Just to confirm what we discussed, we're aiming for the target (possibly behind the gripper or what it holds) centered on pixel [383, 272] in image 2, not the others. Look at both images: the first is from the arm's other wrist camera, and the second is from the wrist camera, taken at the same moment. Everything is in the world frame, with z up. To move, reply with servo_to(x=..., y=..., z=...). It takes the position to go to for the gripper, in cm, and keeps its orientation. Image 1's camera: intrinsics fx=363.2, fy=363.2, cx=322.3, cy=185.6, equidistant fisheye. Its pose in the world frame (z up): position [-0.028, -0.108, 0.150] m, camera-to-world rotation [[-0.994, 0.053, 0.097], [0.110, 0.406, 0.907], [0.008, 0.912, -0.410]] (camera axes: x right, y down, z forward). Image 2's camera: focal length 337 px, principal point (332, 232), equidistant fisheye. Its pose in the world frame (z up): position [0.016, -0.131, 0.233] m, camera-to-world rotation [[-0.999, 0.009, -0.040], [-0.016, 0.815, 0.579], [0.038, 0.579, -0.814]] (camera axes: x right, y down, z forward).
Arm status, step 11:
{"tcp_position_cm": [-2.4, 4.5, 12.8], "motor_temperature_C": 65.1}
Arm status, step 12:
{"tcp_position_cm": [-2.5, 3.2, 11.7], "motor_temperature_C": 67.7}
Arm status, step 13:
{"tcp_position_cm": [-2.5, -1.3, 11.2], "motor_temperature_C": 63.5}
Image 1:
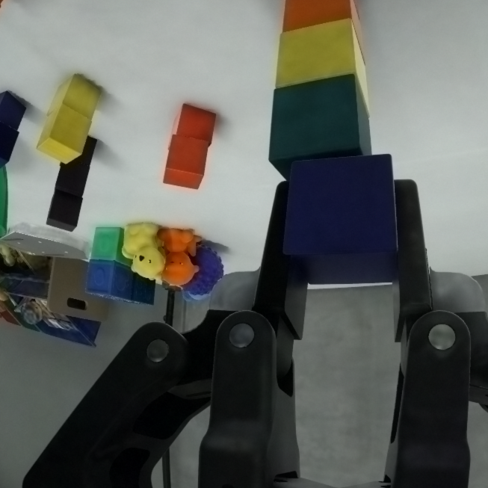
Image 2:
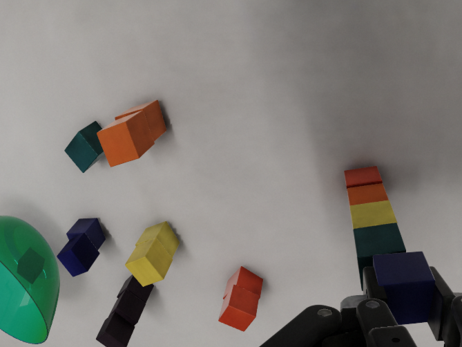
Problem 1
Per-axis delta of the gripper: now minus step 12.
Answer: [0.0, -4.5, -0.5]
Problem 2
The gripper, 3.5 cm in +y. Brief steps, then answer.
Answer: Now at [-2.5, -1.3, 11.2]
Move by [0.0, 3.5, 0.0]
x: -2.5 + 0.0 = -2.5
y: -1.3 + 3.5 = 2.2
z: 11.2 + 0.0 = 11.2
So: servo_to(x=-2.5, y=2.2, z=11.2)
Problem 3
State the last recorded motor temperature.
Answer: 63.5 C
